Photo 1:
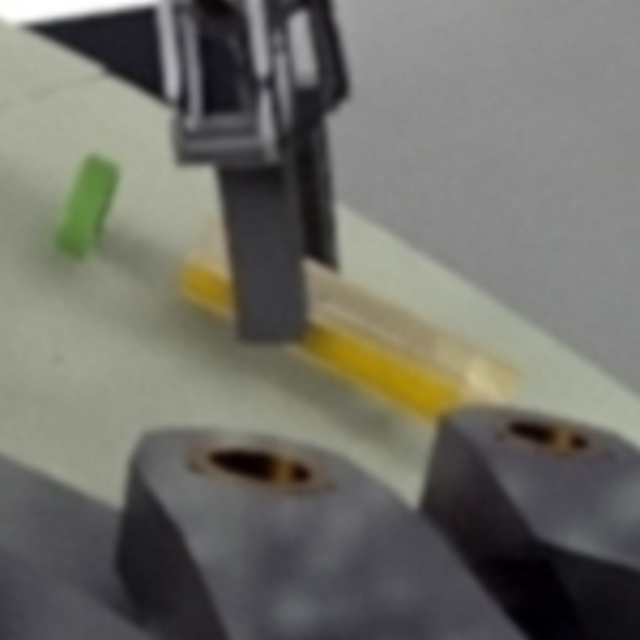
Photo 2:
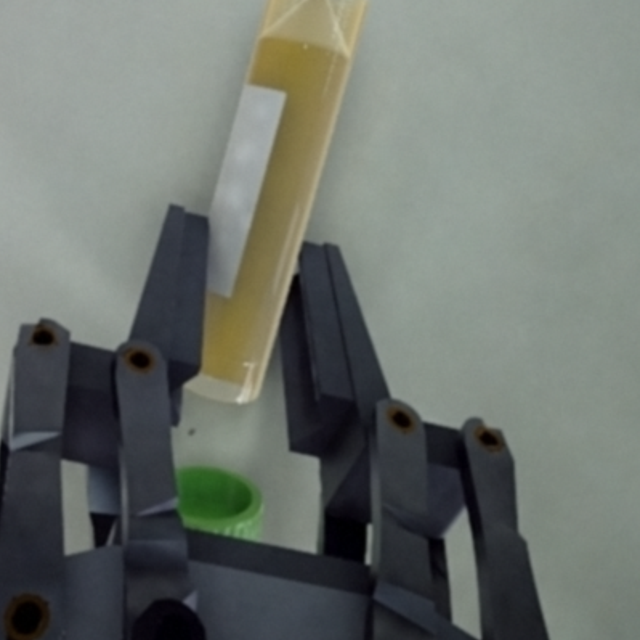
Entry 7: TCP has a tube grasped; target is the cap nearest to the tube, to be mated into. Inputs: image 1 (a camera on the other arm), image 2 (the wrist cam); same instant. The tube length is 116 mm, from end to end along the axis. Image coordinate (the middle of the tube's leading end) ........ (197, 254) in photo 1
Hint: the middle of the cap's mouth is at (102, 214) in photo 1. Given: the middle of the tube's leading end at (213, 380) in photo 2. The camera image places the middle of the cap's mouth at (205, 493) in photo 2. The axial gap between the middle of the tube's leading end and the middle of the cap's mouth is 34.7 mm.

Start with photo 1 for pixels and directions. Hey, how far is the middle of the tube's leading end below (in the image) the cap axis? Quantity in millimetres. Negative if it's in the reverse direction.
-1.8
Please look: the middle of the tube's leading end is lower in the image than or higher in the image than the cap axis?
Higher
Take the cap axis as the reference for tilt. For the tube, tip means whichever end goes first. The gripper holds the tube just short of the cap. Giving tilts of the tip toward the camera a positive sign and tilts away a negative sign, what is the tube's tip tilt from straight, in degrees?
-12°
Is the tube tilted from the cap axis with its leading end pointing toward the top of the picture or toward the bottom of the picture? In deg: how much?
0°
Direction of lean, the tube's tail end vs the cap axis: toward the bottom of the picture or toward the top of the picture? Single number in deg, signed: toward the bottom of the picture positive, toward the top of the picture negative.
0
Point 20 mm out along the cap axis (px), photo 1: (156, 240)
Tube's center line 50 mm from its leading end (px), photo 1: (330, 319)
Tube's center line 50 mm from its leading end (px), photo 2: (258, 217)
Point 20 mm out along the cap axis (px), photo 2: (209, 427)
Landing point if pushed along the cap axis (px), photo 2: (205, 496)
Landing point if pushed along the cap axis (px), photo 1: (104, 209)
